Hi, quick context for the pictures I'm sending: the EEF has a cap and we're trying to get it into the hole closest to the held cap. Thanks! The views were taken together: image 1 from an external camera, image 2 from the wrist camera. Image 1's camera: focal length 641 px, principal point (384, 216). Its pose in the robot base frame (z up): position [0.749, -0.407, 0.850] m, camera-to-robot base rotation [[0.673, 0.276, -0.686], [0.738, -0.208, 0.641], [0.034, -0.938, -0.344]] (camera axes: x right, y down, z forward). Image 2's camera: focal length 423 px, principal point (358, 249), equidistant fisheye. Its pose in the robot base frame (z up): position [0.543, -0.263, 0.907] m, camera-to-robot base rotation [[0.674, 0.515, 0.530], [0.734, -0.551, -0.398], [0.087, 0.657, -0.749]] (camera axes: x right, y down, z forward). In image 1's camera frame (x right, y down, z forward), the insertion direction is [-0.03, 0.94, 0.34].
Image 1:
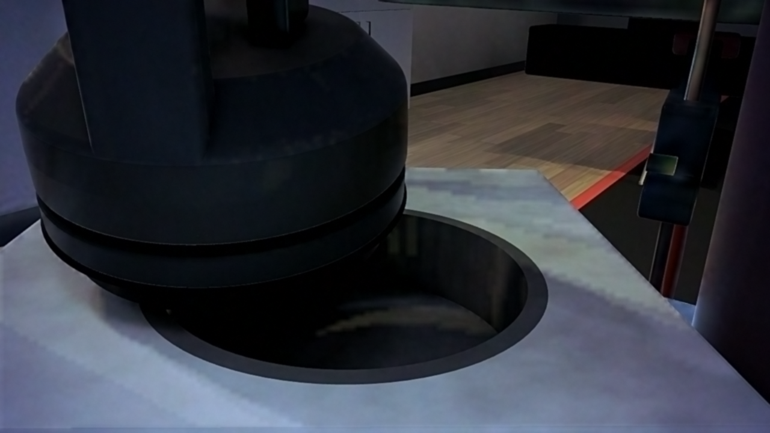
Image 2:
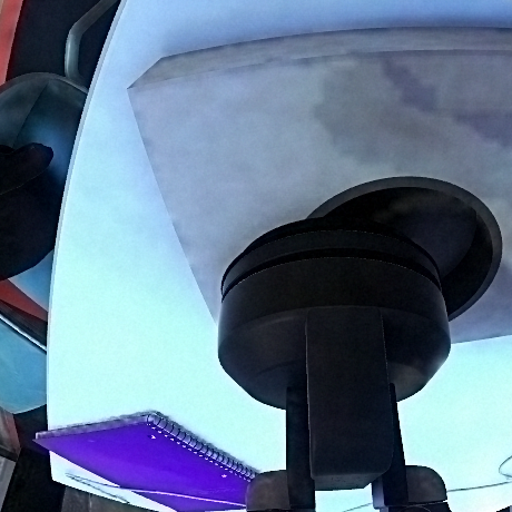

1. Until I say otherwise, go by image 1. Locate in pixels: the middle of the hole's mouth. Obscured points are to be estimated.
(347, 268)
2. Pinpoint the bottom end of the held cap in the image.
(235, 214)
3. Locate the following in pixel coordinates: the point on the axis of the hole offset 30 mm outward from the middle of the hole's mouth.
(349, 138)
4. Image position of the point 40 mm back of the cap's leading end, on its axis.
(218, 42)
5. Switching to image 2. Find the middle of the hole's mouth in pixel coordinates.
(396, 272)
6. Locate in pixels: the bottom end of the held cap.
(330, 280)
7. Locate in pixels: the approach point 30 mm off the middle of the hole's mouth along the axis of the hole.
(409, 331)
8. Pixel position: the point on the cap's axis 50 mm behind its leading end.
(339, 414)
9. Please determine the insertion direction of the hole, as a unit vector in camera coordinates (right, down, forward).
[-0.09, -0.66, 0.75]
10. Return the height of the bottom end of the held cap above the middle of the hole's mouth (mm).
9.4 mm
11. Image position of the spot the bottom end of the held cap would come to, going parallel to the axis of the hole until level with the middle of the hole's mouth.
(329, 263)
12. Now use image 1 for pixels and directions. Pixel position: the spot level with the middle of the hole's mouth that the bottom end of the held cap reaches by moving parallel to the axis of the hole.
(237, 252)
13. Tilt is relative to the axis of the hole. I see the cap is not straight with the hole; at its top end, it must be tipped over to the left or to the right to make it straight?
It must be tipped to the right.
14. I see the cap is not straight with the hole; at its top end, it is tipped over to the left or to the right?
It is tipped to the left.
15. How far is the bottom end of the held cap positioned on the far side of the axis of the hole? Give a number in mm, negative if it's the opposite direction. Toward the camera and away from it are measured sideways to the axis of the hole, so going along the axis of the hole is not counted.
10.9
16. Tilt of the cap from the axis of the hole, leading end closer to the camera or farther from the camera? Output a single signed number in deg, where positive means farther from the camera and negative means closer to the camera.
11
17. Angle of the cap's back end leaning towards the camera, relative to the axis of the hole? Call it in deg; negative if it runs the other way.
11
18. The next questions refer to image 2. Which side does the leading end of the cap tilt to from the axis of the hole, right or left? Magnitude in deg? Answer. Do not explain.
right, 1 degree
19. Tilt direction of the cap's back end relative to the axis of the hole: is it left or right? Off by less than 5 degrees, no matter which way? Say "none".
none
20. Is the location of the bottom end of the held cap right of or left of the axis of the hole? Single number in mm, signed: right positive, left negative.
-25.2
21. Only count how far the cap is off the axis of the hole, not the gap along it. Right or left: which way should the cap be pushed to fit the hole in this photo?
It should be pushed to the right.
